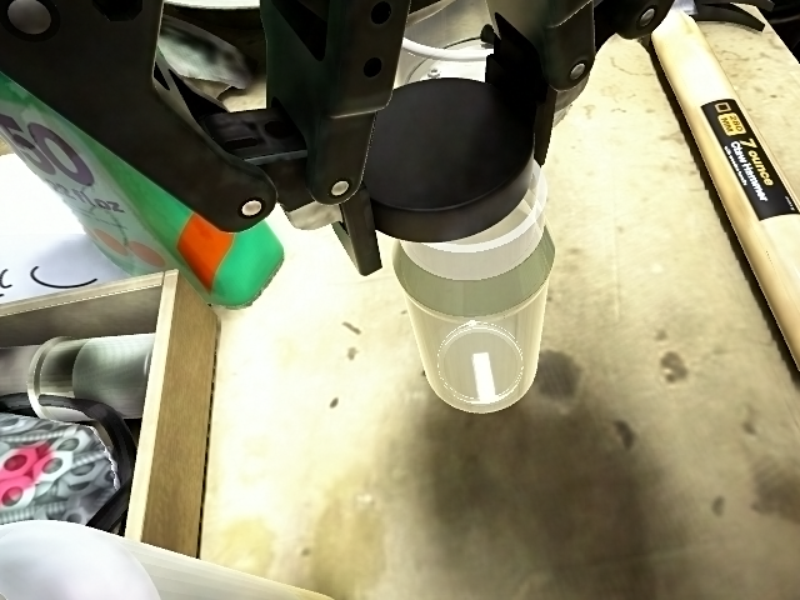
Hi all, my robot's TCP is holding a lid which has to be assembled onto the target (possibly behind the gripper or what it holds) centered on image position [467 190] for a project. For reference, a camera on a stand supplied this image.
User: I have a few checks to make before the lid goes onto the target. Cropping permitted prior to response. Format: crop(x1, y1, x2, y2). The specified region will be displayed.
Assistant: crop(220, 0, 590, 370)
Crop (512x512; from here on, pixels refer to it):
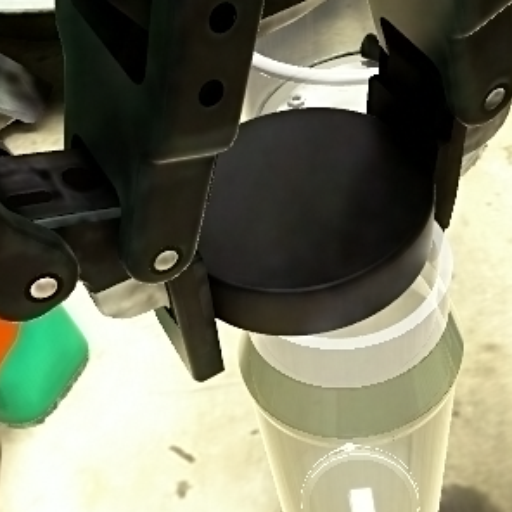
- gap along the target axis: 0 mm
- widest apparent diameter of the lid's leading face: 258 px
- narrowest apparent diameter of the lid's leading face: 182 px
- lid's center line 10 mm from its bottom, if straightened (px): (296, 196)
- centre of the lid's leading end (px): (301, 236)
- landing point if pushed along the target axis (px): (301, 237)
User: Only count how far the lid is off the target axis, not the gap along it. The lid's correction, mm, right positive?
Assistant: 7 mm
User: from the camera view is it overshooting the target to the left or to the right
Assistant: to the left
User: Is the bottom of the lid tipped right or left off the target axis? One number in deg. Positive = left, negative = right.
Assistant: 0
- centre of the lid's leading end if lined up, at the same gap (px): (342, 262)
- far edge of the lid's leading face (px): (294, 153)
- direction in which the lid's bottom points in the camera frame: [0.16, 0.54, 0.83]
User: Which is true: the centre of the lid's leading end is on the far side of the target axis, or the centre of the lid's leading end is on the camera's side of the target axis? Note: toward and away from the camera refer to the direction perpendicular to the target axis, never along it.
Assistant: far side
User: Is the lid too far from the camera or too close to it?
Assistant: Too far from the camera, by 8 mm.
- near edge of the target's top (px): (352, 349)
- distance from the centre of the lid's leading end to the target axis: 11 mm
